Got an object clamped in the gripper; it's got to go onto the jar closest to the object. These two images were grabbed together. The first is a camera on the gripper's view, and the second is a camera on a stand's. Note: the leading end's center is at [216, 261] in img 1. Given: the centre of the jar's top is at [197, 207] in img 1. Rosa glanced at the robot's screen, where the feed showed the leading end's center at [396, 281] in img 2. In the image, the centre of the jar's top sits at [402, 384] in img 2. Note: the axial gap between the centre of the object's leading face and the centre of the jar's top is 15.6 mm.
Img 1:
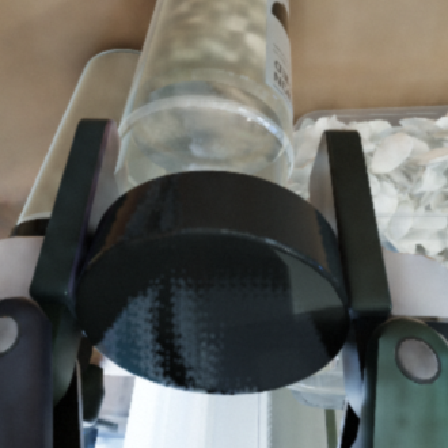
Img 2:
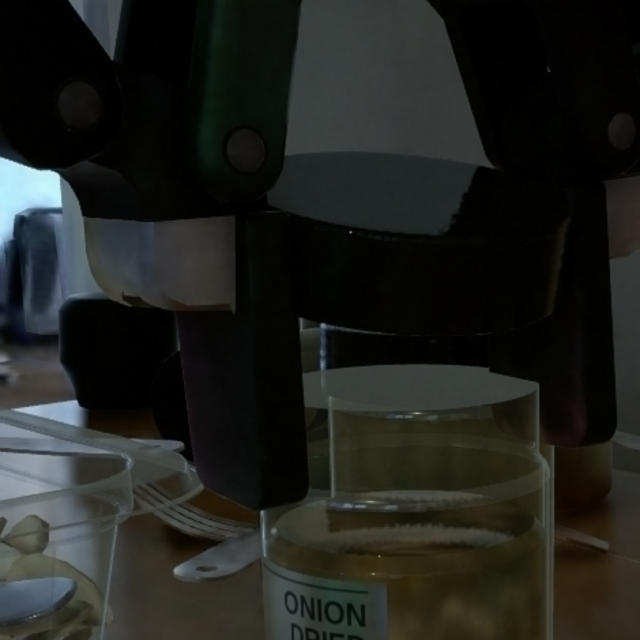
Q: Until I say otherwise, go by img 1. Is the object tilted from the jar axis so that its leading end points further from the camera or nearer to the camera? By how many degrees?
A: further, 13 degrees
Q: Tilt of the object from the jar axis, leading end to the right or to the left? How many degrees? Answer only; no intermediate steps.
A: 0 degrees
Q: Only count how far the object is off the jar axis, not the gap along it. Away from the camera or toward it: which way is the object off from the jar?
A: toward
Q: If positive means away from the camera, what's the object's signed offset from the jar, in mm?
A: -8.5 mm
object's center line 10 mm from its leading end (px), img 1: [211, 312]
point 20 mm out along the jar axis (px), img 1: [184, 300]
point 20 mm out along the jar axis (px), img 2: [399, 243]
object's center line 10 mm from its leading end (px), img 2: [402, 208]
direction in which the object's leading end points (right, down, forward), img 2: [-0.10, 0.90, 0.43]
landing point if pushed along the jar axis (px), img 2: [398, 396]
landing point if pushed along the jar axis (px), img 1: [223, 188]
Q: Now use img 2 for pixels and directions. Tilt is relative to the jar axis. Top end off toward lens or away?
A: toward
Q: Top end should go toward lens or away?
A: away
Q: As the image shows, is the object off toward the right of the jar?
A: No
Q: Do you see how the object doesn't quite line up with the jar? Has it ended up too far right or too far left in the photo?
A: It's ended up too far left.
